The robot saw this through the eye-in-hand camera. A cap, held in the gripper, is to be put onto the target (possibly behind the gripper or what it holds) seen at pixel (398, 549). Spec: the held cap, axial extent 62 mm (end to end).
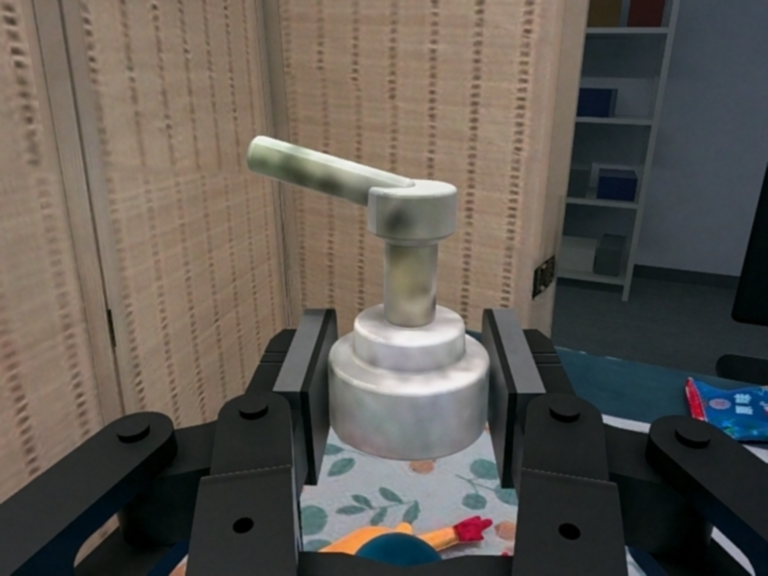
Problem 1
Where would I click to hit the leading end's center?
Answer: (407, 416)

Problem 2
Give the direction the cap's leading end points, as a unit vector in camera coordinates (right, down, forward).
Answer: [-0.01, 0.94, 0.33]

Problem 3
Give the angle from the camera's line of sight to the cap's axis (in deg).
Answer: 59°

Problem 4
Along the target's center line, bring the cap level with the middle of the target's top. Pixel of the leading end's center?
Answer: (401, 553)

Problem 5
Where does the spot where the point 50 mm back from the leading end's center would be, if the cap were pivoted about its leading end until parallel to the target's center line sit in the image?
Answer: (416, 201)

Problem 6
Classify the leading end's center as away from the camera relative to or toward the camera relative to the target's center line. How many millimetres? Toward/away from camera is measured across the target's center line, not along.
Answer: Toward, 2 mm

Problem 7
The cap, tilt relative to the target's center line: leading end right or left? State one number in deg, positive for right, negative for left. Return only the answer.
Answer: 1

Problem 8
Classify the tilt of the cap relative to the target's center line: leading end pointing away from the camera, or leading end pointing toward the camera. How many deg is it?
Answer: 0°
